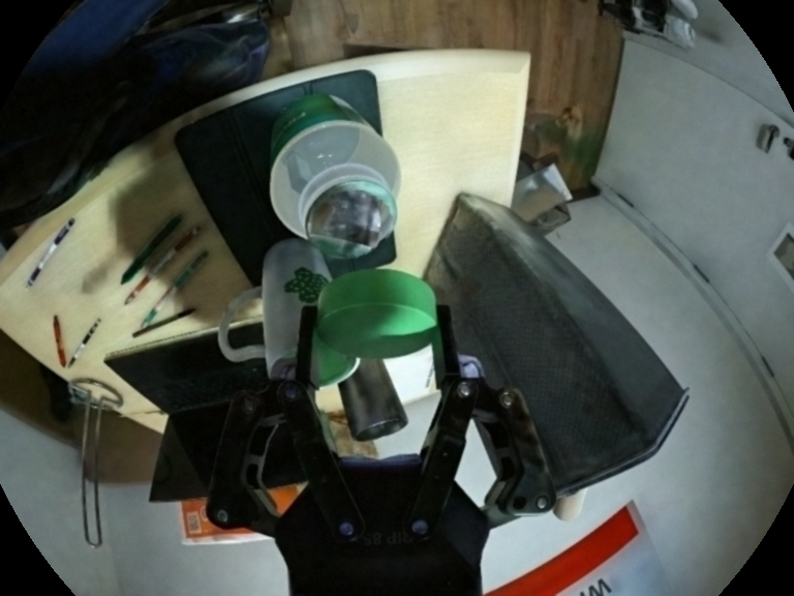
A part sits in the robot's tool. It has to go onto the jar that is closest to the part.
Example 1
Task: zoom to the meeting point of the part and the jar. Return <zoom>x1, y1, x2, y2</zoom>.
<zoom>220, 150, 520, 450</zoom>
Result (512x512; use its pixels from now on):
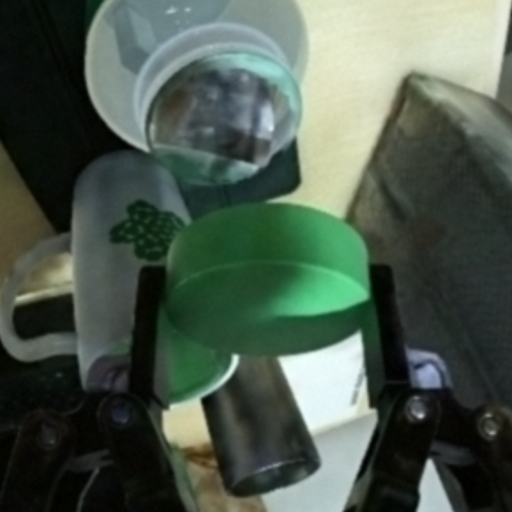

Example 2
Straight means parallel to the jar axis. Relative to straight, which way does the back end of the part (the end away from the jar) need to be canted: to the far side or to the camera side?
Camera side

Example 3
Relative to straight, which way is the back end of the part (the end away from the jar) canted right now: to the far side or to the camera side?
Far side

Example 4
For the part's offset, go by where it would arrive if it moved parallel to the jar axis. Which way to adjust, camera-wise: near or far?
Near.
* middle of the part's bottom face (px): (267, 264)
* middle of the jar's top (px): (226, 125)
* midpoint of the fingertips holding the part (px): (268, 265)
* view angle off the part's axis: 58°
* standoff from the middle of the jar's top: 30 mm
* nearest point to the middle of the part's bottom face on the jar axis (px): (253, 189)
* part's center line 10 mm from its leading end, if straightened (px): (278, 290)
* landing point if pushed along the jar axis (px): (241, 199)
